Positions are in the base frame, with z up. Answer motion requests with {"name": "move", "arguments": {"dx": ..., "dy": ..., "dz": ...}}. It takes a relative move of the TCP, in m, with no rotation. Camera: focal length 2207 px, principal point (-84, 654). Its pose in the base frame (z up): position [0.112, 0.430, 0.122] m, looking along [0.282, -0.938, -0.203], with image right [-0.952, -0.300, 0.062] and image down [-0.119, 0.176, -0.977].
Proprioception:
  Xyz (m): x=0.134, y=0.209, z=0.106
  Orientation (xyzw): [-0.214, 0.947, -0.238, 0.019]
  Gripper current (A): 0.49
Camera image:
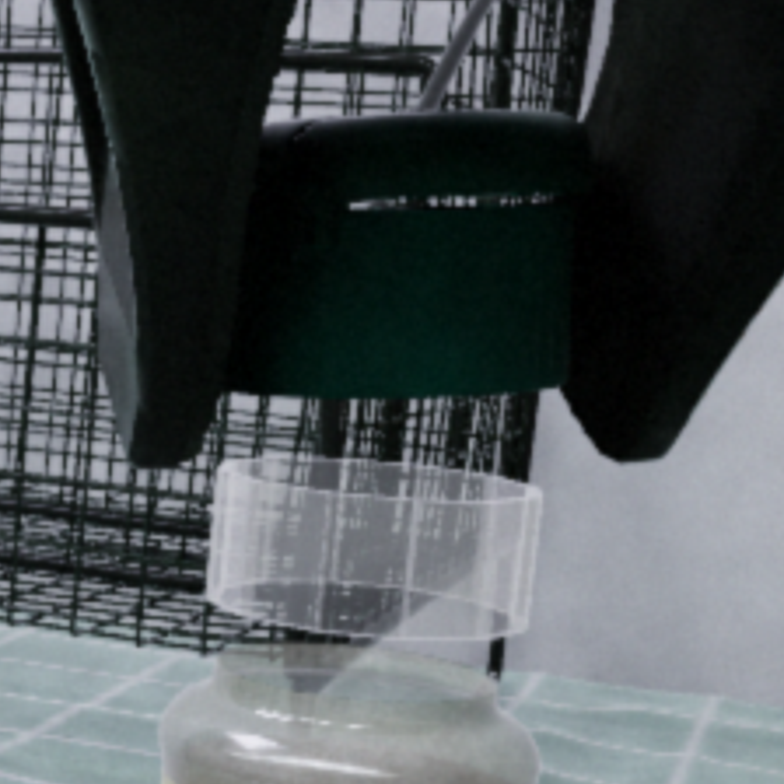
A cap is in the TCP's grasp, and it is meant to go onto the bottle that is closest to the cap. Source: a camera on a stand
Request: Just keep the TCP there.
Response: {"name": "move", "arguments": {"dx": 0.000, "dy": 0.000, "dz": 0.000}}

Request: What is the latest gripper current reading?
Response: 0.49 A
